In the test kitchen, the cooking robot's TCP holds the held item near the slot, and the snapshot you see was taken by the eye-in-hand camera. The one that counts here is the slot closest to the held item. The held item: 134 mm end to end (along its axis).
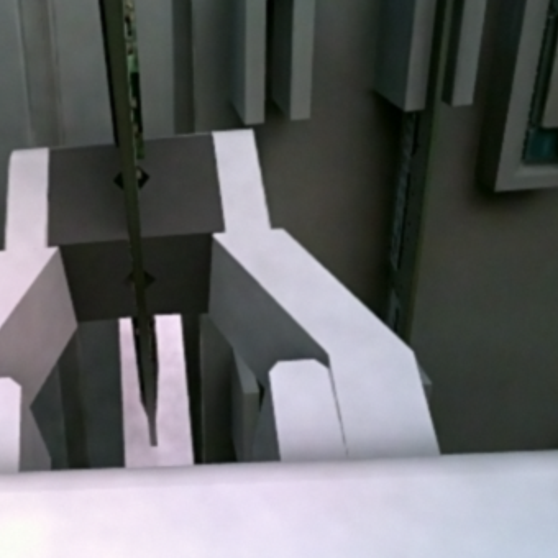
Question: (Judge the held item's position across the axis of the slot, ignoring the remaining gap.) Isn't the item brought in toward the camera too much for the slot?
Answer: Yes
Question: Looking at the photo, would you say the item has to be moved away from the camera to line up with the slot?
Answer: Yes
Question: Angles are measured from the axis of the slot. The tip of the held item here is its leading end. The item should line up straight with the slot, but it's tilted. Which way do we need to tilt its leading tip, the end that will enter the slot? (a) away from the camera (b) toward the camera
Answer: b
